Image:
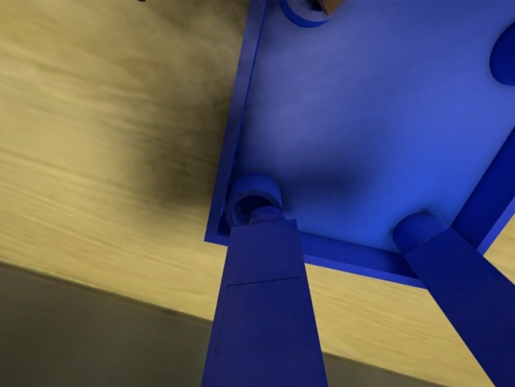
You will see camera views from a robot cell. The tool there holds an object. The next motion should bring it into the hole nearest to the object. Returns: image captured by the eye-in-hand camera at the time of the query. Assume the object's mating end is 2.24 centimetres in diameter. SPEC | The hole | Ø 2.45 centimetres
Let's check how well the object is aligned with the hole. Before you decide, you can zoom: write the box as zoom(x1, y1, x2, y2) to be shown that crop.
zoom(130, 147, 370, 387)
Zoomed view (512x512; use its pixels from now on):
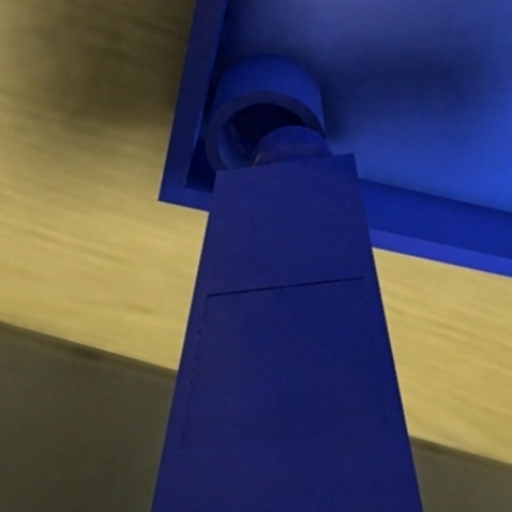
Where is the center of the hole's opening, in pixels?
(265, 145)
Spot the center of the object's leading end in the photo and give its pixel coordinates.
(293, 158)
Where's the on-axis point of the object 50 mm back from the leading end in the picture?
(296, 301)
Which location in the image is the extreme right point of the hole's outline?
(312, 147)
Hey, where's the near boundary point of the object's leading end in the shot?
(295, 123)
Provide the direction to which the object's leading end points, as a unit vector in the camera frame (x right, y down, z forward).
[0.02, -0.44, 0.90]
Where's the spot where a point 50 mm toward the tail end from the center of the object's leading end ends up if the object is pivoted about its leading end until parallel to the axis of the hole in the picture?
(294, 300)
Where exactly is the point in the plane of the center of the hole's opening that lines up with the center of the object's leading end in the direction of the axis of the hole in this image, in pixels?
(293, 155)
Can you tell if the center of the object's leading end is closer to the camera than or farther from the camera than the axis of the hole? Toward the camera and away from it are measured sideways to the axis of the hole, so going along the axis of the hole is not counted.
farther
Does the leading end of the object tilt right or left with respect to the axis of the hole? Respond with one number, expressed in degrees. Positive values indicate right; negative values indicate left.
0
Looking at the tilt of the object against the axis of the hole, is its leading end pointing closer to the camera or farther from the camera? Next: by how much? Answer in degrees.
0°
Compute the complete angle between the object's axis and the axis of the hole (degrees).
0°
